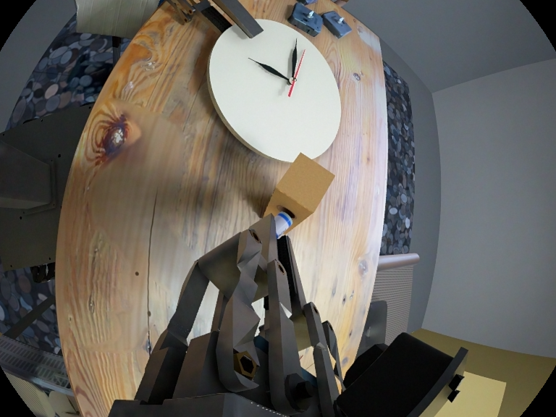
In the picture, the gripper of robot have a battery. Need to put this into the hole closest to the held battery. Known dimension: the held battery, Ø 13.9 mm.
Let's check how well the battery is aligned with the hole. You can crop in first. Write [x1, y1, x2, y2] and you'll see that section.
[240, 160, 340, 260]
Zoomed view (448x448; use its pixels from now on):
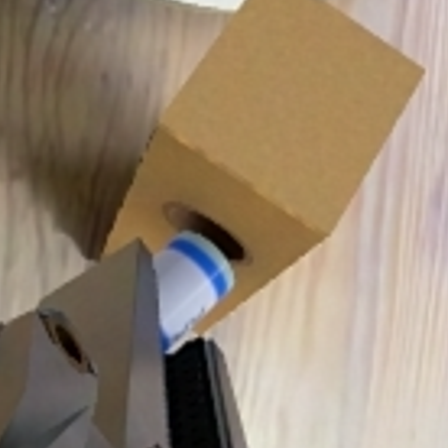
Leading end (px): (207, 259)
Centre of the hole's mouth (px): (207, 234)
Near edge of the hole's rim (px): (214, 222)
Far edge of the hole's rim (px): (199, 246)
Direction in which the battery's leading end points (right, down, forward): [0.67, -0.62, 0.41]
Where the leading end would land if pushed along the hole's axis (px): (215, 246)
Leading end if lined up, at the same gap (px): (198, 247)
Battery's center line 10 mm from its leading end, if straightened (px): (179, 302)
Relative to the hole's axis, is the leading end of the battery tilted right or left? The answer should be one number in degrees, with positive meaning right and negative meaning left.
12
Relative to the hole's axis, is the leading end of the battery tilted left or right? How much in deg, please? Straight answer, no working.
Right, 12 deg
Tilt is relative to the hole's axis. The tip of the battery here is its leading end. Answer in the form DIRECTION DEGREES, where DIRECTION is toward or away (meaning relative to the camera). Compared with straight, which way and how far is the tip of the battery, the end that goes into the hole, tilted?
away 7
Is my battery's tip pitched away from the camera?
Yes.
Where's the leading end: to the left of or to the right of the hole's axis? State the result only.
Right
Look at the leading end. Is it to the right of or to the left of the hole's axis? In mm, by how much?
Right, 2.5 mm
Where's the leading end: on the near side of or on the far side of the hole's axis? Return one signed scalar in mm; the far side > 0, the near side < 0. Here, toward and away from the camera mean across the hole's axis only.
3.2
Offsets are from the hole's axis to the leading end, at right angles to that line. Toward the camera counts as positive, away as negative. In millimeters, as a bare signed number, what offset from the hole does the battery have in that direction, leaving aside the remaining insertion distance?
-3.2
